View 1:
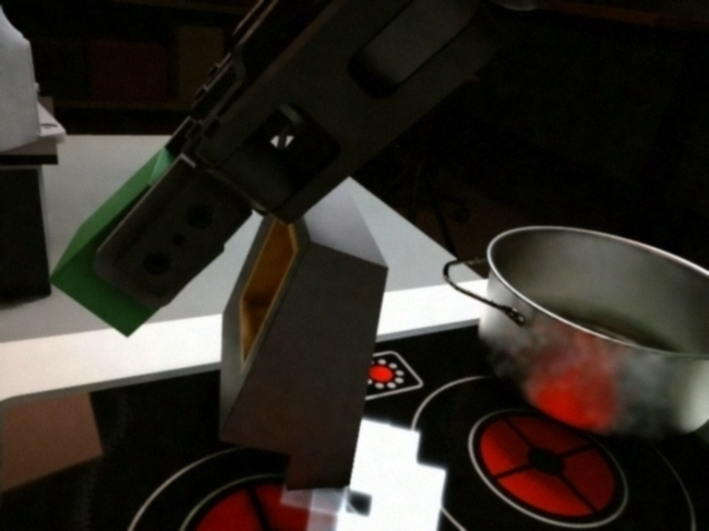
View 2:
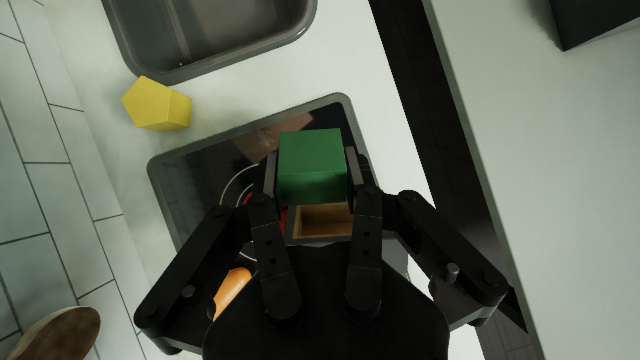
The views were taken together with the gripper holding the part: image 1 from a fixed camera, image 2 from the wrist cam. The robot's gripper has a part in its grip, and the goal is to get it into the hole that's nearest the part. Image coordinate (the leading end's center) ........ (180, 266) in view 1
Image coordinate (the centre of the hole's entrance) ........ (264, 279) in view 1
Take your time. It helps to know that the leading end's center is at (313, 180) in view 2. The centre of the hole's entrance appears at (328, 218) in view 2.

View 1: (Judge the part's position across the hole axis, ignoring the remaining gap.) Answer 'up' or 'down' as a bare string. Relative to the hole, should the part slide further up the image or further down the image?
up
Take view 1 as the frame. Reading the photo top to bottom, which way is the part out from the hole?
Toward the bottom
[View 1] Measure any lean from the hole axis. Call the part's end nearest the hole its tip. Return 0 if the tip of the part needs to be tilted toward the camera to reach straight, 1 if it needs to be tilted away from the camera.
0
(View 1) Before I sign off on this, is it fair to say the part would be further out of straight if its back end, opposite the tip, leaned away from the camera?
No
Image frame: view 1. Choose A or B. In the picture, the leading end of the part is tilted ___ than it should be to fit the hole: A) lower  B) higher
A
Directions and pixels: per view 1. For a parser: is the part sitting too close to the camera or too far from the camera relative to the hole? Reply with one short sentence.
It is too close to the camera.
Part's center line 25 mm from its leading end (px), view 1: (112, 210)
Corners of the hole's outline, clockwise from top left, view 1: (283, 203), (293, 253), (244, 363), (242, 299)
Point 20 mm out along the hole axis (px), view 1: (205, 260)
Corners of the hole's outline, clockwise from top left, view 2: (300, 206), (355, 203), (363, 232), (297, 236)
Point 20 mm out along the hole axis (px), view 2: (327, 190)
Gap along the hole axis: 28 mm
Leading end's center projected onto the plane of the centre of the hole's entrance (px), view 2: (316, 219)
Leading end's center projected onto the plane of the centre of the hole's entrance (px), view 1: (265, 292)
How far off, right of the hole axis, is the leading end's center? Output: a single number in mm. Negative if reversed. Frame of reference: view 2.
-9
